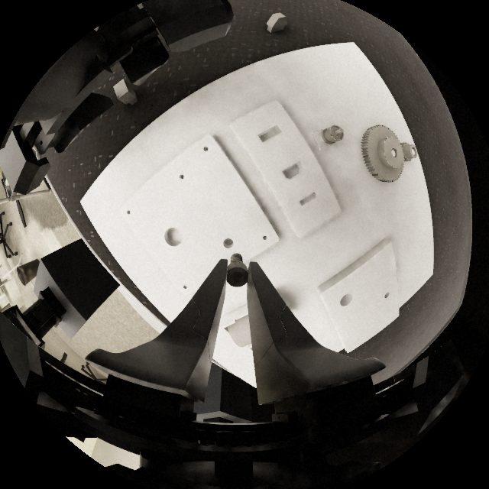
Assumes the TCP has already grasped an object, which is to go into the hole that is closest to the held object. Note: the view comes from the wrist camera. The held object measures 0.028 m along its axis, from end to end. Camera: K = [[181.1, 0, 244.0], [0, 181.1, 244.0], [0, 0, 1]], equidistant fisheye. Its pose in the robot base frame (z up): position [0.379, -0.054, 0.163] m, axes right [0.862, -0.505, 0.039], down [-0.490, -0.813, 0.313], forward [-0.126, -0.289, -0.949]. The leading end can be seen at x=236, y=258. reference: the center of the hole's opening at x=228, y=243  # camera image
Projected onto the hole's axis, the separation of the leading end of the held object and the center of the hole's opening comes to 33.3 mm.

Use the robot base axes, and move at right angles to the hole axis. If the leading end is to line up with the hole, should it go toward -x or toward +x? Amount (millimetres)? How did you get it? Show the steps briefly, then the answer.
Move to the right ≈ -6.9 mm, along [0.81, -0.58, 0.00]
Move away from the viewer ≈ 0.6 mm, along [-0.58, -0.81, 0.00]
x: -6.9 × 0.81 + 0.6 × -0.58 = -5.9 mm
Answer: 5.9 mm -x

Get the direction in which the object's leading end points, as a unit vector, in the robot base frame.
[-0.02, 0.00, -1.00]

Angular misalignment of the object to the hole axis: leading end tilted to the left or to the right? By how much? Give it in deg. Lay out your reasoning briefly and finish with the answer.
Leading end at x=236, y=258
20 mm back along its center line: x=237, y=270
If it were straight, that would be at x=236, y=271
The difference has a component of 0.6 px to the right
At about 1.7 px/mm, that's 0.6 / 1.7 = 0.4 mm
Its rear end leans asin(0.4 / 20) = 1° that way, so its leading end points to the left
Answer: 1 degree left

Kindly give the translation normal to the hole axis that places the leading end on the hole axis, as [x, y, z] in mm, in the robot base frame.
[-6.0, 3.5, 0.0]

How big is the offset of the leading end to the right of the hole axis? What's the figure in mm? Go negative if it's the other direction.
6.9
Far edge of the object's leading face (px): x=236, y=263
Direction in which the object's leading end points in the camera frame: [-0.06, -0.30, 0.95]
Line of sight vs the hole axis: 18 degrees
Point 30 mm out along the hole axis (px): x=226, y=256
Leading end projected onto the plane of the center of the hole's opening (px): x=236, y=243
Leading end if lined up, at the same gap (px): x=226, y=258
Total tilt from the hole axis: 1 degree
